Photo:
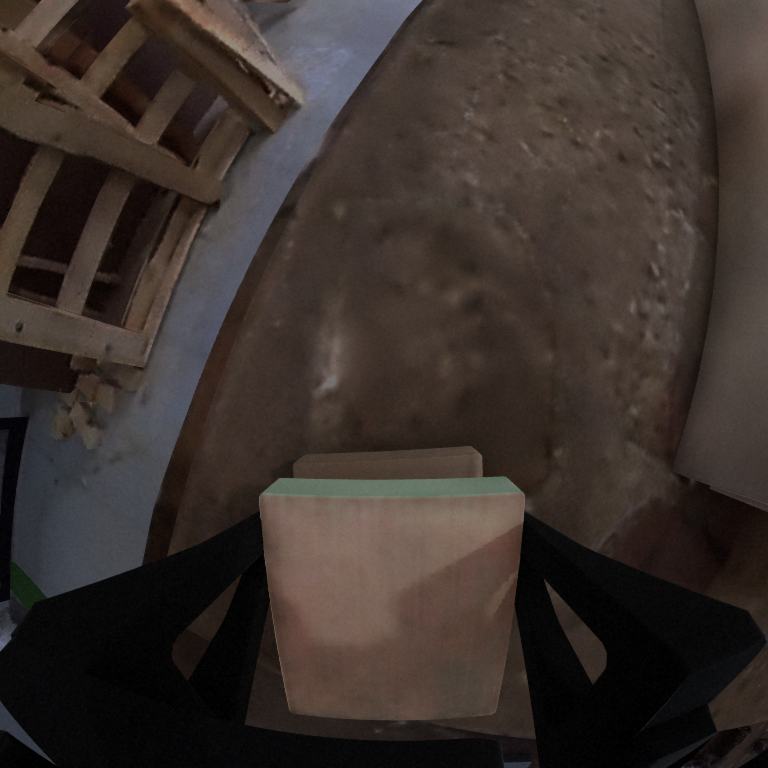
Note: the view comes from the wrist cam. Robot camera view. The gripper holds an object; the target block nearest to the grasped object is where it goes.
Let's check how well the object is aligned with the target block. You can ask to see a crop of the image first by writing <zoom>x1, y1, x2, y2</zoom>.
<zoom>190, 360, 560, 730</zoom>
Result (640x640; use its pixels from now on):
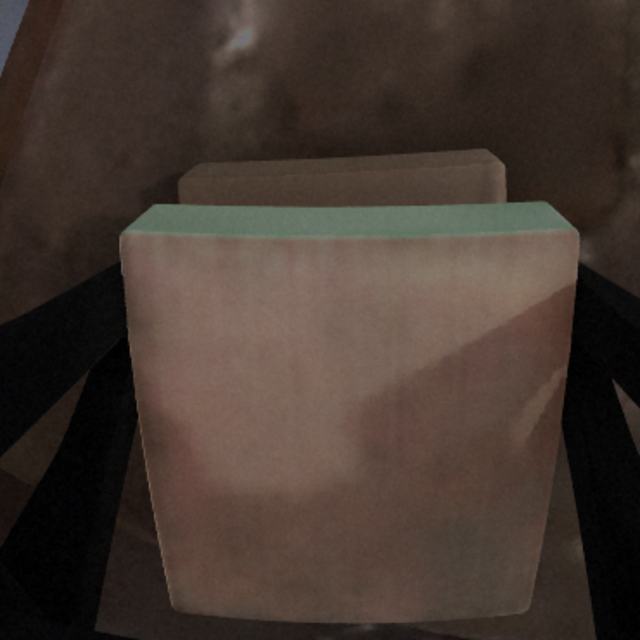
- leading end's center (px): [350, 416]
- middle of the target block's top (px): [350, 353]
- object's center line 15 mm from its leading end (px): [349, 461]
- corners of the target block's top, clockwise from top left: [173, 175], [507, 158], [502, 487], [215, 498]
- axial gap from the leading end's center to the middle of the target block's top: 26 mm
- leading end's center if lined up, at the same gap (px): [348, 413]
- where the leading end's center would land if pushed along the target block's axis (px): [352, 355]
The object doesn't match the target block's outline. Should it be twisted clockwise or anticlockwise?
anticlockwise
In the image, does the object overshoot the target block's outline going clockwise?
Yes.
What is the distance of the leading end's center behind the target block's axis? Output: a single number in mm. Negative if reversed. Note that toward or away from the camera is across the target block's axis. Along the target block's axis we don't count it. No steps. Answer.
1
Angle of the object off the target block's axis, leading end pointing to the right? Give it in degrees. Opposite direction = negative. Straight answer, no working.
0
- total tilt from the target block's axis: 1°
